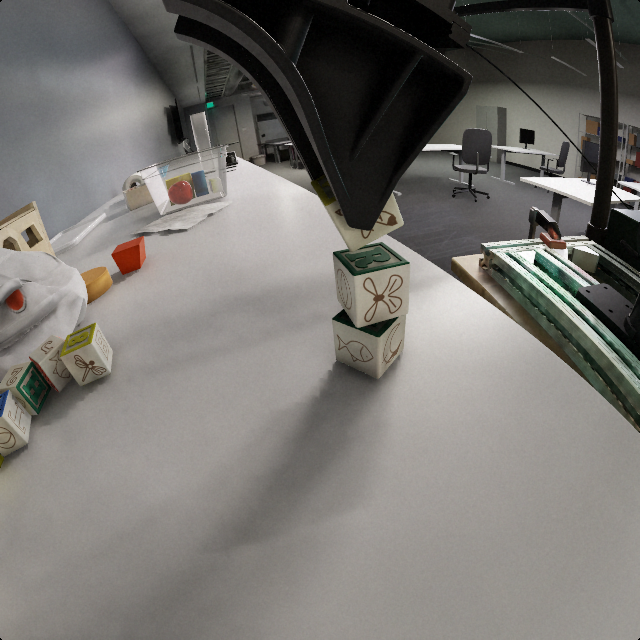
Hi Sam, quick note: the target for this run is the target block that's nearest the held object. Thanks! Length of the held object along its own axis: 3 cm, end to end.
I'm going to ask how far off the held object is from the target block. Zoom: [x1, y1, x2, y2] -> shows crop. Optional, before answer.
[290, 160, 440, 310]
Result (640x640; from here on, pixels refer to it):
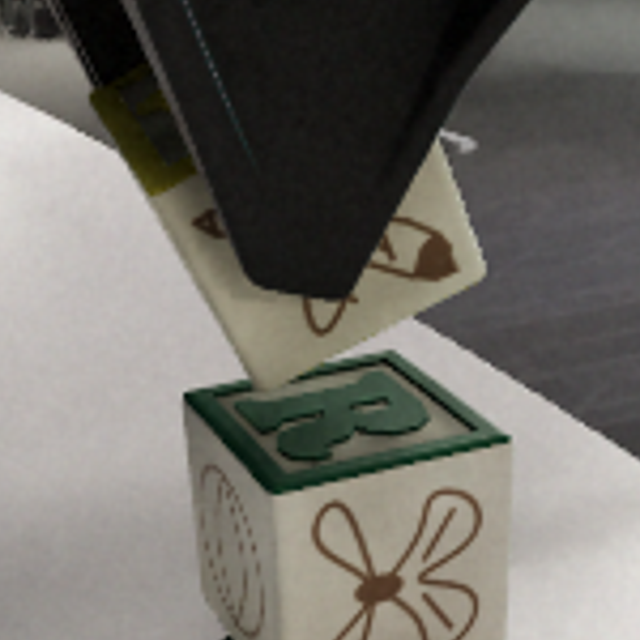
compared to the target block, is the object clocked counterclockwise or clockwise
clockwise
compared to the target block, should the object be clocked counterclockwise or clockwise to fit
counterclockwise
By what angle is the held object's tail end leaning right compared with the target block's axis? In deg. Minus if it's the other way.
-17
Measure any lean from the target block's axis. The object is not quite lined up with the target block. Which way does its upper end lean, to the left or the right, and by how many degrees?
To the left, 17°
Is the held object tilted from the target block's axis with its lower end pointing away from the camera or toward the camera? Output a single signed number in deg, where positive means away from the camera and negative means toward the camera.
19
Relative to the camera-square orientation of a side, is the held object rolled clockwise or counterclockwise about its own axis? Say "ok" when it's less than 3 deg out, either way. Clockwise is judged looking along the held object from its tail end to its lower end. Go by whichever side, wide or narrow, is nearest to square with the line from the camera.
counterclockwise
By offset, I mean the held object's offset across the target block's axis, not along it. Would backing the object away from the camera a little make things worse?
Yes
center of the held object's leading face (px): (330, 275)
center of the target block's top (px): (340, 410)
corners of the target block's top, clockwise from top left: (176, 389), (397, 344), (520, 436), (269, 493)
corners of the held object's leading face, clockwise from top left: (188, 275), (389, 168), (492, 279), (262, 401)
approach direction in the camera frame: [0.11, 0.80, 0.58]
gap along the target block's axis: 12 mm
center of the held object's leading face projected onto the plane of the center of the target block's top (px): (335, 364)
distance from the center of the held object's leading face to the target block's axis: 14 mm
